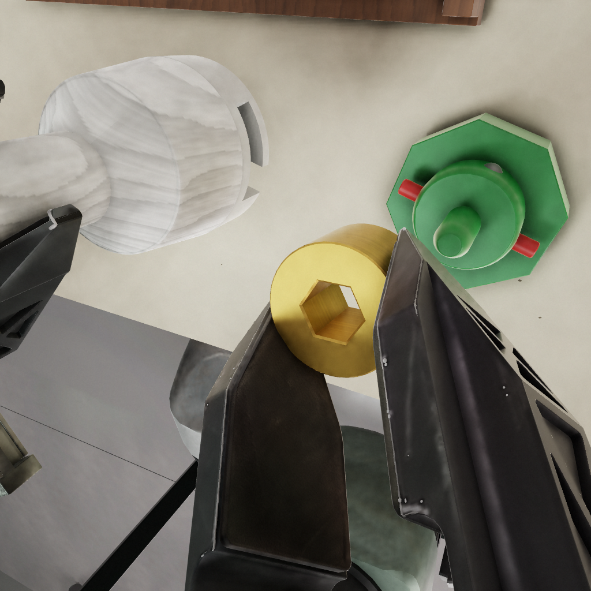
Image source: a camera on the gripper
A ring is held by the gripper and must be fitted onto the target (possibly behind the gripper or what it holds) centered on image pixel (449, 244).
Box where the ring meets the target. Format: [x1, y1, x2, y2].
[260, 140, 500, 380]
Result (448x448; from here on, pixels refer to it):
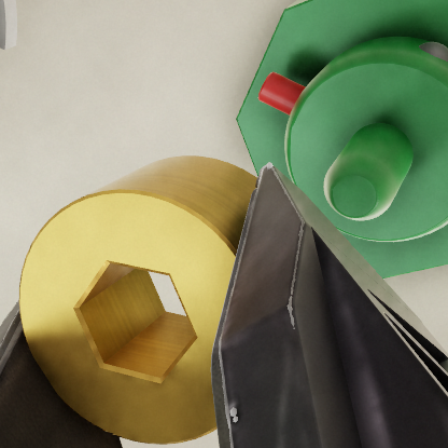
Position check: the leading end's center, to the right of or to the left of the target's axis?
left
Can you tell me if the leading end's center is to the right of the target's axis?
no
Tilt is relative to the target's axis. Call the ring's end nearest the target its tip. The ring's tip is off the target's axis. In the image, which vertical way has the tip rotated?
Down
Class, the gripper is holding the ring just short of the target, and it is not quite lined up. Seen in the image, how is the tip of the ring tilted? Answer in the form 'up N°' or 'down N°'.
down 6.7°
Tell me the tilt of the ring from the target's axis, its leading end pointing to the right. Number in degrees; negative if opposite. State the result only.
1.7
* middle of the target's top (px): (353, 195)
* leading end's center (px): (196, 271)
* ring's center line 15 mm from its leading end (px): (142, 315)
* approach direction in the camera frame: [0.44, -0.42, 0.80]
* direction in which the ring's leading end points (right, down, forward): [0.46, -0.30, 0.83]
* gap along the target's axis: 26.0 mm
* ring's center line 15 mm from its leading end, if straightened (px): (145, 332)
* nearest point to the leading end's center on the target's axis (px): (301, 280)
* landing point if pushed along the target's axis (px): (263, 192)
